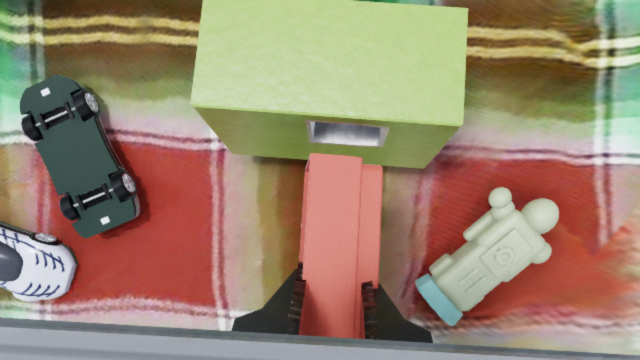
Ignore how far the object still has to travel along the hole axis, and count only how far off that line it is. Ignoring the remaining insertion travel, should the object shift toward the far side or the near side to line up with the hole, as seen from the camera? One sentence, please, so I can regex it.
It should shift toward the far side.
